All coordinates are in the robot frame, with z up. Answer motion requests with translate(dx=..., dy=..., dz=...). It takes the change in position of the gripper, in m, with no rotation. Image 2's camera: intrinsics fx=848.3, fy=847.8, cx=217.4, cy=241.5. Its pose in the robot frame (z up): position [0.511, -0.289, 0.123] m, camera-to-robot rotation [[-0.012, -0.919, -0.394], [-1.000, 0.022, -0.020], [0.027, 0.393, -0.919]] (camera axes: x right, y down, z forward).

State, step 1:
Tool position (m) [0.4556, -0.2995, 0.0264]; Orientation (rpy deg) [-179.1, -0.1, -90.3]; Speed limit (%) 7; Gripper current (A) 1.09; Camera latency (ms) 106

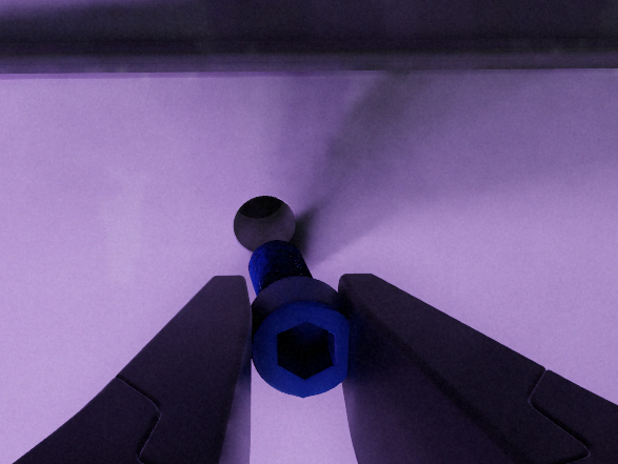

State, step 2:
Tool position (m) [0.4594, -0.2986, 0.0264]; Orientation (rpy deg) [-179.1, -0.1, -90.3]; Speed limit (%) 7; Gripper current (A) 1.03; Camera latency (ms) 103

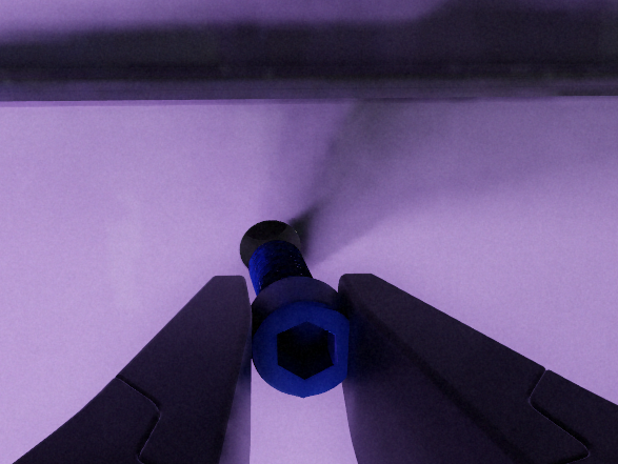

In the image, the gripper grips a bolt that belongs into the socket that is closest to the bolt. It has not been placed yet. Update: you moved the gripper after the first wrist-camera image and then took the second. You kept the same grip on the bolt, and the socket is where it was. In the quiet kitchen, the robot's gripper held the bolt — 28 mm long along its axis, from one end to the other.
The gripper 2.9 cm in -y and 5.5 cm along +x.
translate(dx=0.0550, dy=-0.0290, dz=0.0000)
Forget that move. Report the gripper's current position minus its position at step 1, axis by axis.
[0.0038, 0.0009, 0.0000]
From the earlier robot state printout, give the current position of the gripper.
[0.4594, -0.2986, 0.0264]
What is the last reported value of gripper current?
1.03 A
